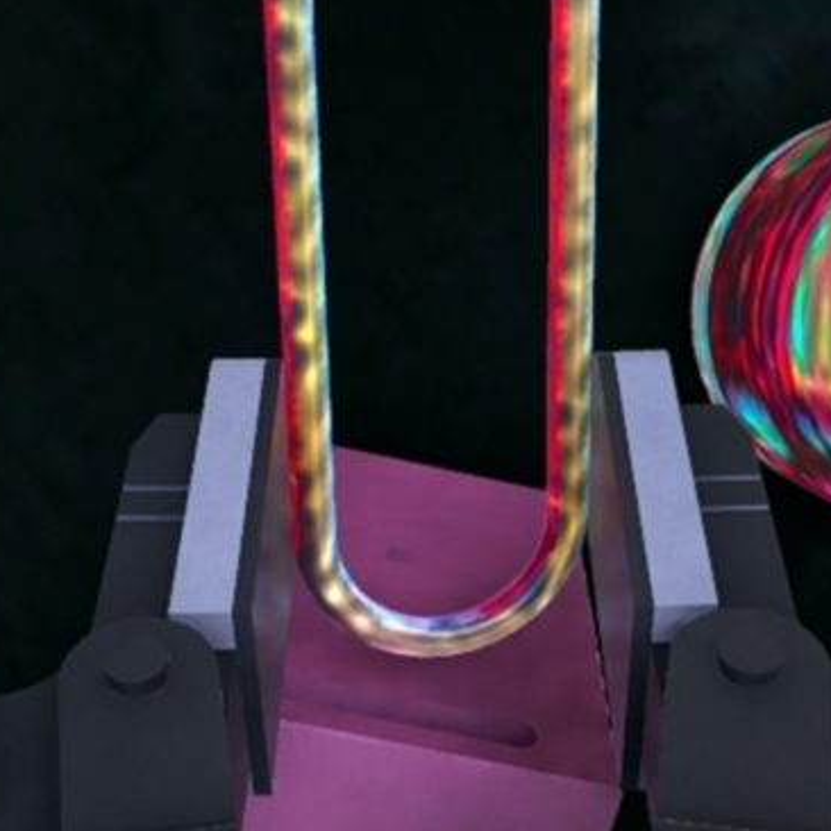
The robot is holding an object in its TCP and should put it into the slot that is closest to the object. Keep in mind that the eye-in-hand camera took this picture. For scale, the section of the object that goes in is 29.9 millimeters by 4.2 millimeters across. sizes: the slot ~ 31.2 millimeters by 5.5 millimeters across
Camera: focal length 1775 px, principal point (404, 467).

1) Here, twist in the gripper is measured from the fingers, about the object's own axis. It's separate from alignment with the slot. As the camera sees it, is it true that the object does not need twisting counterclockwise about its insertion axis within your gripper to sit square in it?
Yes

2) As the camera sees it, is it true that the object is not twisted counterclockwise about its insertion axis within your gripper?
No

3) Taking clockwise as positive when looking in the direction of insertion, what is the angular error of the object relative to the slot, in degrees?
-13°

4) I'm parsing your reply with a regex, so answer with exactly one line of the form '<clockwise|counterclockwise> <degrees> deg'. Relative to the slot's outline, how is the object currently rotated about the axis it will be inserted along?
counterclockwise 13 deg

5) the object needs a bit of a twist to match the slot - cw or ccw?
cw

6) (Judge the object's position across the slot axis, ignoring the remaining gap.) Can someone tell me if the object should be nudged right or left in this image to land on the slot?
It should be nudged left.

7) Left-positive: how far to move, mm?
4.0 mm

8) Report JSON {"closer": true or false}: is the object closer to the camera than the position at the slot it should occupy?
{"closer": true}

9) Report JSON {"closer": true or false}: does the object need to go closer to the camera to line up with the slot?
{"closer": false}

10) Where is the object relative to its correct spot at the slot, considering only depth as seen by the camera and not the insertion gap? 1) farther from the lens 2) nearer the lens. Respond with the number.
2

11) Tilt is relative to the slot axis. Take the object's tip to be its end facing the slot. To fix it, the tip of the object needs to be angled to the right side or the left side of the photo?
It needs to be angled to the left side.

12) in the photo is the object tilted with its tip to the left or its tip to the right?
right

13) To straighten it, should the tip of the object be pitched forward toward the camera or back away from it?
The tip should be pitched forward toward the camera.
